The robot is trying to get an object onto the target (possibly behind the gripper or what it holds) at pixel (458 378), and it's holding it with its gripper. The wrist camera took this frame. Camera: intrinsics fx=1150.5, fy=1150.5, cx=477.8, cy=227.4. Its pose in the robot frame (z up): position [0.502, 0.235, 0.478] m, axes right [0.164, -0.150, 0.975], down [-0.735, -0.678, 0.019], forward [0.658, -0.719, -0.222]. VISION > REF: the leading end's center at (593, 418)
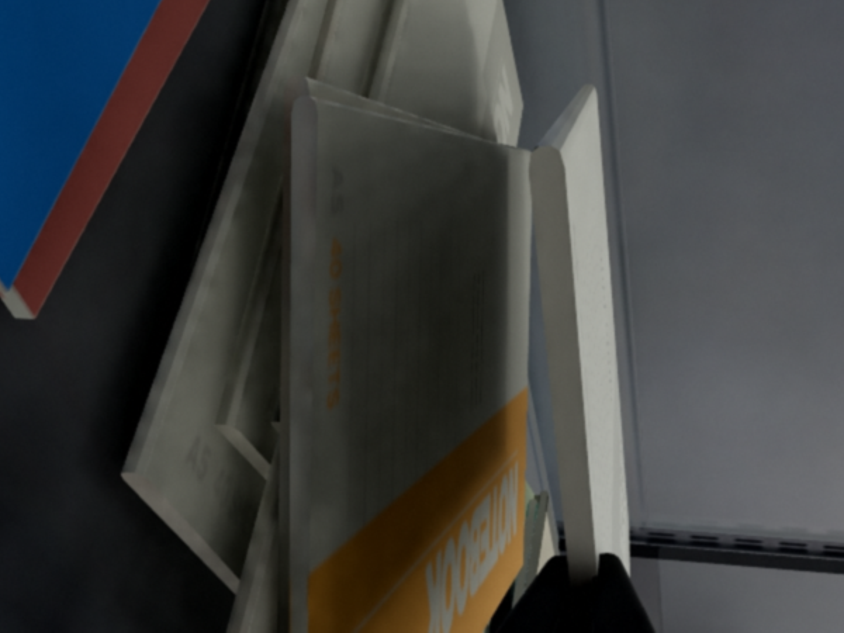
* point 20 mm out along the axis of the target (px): (538, 382)
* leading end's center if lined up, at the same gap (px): (606, 385)
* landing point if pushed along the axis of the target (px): (432, 409)
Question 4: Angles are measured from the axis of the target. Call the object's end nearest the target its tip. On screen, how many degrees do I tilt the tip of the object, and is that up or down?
7°, up
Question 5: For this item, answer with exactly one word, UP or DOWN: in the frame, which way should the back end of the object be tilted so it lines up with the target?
DOWN
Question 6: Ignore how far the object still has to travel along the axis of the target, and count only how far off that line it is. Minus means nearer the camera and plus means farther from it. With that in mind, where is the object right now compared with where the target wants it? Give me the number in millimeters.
-24.0 mm
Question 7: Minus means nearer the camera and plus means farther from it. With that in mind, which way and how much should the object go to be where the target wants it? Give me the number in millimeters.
+24.0 mm
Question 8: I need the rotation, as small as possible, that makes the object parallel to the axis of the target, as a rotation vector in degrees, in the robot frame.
[0, -8, 0]
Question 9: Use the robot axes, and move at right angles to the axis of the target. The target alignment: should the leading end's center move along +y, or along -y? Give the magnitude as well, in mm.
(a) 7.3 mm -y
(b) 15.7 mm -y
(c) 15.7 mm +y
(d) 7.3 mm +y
b
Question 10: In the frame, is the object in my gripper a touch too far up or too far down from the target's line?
down
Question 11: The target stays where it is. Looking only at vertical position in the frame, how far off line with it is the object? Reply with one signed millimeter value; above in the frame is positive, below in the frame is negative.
-7.6 mm
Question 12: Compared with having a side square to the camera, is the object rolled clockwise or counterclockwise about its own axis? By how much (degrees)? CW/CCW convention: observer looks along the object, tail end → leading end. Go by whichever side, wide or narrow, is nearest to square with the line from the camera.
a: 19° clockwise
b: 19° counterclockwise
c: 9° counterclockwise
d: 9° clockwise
b
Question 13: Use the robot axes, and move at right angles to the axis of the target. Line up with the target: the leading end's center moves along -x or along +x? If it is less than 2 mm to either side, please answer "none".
+x
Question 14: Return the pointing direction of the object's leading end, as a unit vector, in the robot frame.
[-0.14, -0.01, -0.99]
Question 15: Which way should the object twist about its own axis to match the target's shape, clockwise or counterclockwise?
clockwise
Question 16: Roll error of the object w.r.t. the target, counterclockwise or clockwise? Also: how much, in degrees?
8° counterclockwise
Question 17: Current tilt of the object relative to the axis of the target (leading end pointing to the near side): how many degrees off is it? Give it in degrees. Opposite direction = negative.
4
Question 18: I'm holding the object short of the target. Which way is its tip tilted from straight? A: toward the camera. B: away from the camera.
A
